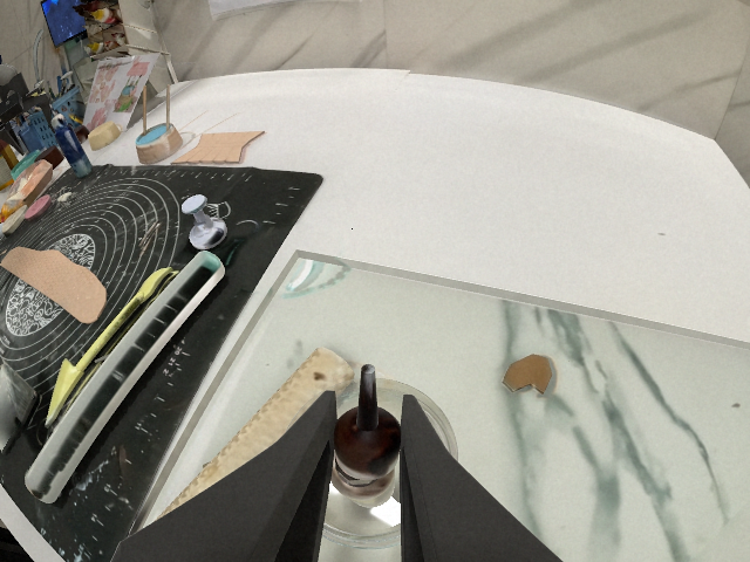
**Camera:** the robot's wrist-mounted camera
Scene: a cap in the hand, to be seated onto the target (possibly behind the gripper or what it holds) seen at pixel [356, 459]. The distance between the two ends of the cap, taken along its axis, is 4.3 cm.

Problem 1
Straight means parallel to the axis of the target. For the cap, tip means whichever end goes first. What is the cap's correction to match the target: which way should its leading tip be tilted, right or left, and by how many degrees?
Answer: Right, 4.4 degrees
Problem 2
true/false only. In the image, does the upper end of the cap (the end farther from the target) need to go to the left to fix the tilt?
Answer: true
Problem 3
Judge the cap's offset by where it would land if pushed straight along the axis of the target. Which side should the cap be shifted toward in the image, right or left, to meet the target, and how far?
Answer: Left, 4.1 mm
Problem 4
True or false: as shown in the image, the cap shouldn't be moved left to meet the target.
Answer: False
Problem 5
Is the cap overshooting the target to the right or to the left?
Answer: right
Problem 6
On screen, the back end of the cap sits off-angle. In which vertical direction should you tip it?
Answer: Down
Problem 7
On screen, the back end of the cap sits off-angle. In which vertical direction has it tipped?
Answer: Up
